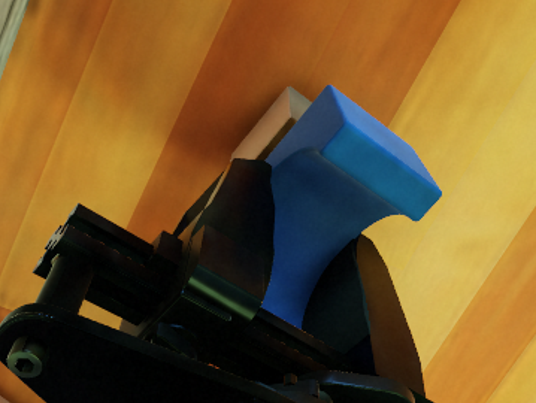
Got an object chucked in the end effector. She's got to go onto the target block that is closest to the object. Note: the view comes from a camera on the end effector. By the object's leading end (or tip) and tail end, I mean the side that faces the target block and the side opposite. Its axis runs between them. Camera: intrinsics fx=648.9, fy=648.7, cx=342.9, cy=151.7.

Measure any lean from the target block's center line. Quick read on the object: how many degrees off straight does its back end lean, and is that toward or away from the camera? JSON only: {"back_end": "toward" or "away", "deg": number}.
{"back_end": "away", "deg": 1.5}
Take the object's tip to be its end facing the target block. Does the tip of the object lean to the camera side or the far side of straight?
It leans to the camera side, by 1.5°.
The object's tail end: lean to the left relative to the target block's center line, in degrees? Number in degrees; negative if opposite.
-4.5
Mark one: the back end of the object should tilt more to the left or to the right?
left
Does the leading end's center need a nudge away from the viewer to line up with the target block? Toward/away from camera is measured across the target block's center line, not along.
no
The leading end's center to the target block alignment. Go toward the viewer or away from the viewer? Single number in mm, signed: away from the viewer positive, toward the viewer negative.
-2.1
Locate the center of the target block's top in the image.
(298, 187)
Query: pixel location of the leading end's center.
(299, 200)
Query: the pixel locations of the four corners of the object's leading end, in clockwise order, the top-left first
(328, 81), (413, 147), (274, 304), (186, 253)
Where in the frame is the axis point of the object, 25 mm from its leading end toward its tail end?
(311, 249)
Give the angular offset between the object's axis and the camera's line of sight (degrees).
27.7°
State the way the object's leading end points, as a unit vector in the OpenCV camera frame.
[-0.17, -0.38, 0.91]
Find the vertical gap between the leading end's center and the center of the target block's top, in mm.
4.0 mm
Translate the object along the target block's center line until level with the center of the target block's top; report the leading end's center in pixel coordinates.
(299, 194)
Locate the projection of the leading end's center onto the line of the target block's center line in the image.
(298, 193)
